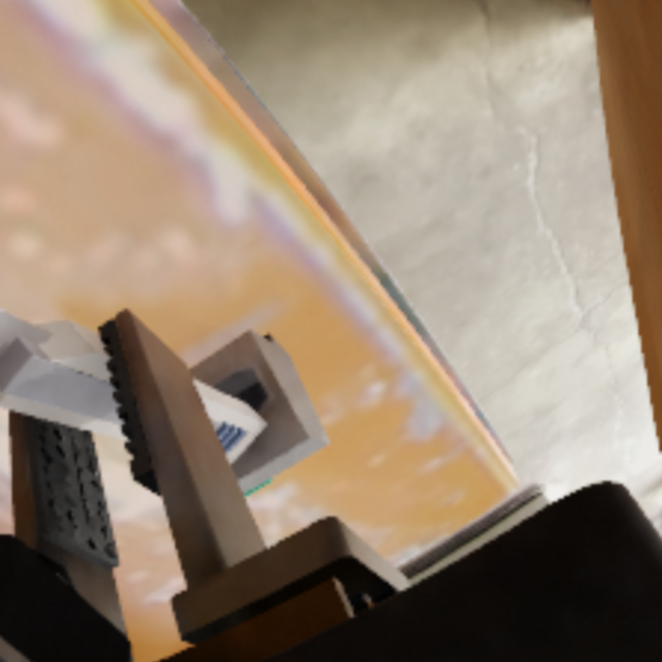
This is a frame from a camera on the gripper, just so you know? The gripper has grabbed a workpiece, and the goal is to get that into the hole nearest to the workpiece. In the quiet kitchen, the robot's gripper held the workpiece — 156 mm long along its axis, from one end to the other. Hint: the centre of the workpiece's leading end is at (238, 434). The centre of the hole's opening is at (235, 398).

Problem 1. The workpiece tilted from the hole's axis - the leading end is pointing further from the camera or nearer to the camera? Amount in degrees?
further, 1°
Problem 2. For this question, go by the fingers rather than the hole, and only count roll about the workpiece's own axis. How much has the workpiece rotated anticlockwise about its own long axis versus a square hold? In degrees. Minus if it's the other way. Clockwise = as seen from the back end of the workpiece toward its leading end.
18
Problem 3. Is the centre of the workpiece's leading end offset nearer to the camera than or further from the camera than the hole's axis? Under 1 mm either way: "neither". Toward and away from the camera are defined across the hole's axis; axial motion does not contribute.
nearer
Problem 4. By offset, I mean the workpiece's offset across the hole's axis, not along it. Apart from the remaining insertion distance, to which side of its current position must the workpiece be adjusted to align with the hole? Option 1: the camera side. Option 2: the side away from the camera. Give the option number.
2
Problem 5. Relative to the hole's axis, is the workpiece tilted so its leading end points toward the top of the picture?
no
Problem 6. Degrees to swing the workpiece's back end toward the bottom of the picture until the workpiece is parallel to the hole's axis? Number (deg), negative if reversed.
3
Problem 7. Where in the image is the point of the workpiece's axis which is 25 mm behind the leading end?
(211, 426)
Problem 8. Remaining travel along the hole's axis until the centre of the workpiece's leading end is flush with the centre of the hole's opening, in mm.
Hard to tell from this far: roughly 0 to 12 mm. A closer look would settle it.
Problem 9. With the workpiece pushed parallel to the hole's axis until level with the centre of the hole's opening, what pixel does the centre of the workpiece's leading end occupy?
(239, 435)
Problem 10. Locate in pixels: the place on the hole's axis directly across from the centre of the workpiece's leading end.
(233, 398)
